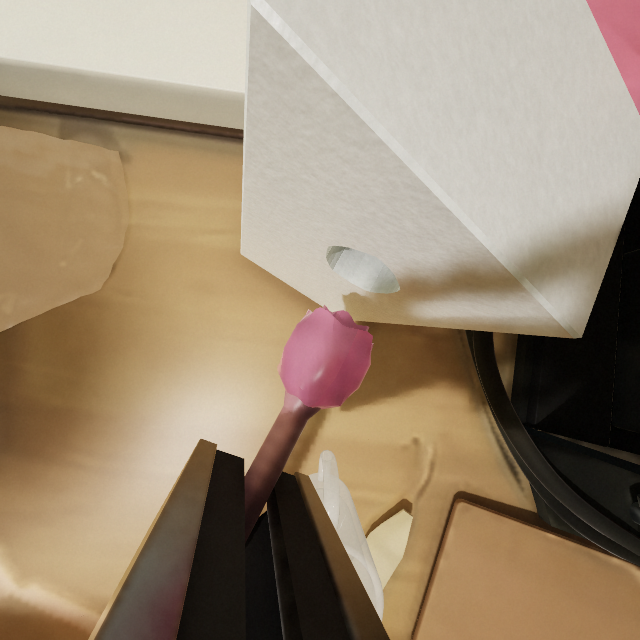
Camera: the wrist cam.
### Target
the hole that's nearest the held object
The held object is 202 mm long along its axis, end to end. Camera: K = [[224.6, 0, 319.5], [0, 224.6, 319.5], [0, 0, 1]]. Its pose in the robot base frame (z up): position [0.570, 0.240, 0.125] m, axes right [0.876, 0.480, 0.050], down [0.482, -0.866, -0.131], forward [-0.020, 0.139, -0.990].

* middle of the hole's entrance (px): (360, 272)
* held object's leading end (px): (346, 317)
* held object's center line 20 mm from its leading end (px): (308, 389)
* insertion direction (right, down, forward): [0.48, -0.87, 0.14]
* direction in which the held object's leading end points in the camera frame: [0.47, -0.87, 0.13]
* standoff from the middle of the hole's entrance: 12.2 mm
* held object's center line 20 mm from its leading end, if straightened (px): (307, 389)
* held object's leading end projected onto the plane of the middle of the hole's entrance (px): (367, 276)
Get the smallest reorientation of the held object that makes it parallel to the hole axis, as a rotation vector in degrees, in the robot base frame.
[-1, 0, 0]
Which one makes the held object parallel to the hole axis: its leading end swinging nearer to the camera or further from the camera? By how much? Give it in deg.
further, 1°
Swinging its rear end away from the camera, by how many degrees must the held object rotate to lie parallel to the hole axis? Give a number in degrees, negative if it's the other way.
-1
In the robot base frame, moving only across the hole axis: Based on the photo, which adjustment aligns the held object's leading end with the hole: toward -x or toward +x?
-x
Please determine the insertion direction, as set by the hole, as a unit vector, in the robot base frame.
[0.00, 1.00, 0.00]
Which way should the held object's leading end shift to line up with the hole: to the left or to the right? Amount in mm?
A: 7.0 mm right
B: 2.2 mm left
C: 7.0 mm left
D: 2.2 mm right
B
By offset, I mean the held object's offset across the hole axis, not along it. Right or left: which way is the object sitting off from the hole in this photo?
right
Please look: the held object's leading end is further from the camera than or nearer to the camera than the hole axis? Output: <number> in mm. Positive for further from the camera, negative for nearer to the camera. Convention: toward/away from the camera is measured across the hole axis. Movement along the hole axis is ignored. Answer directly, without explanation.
0.3
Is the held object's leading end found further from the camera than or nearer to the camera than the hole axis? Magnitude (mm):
further, 0.3 mm
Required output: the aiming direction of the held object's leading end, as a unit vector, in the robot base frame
[-0.01, 1.00, 0.01]
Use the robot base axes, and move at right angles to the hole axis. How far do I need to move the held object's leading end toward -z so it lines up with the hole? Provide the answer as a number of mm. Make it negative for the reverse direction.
-0.2
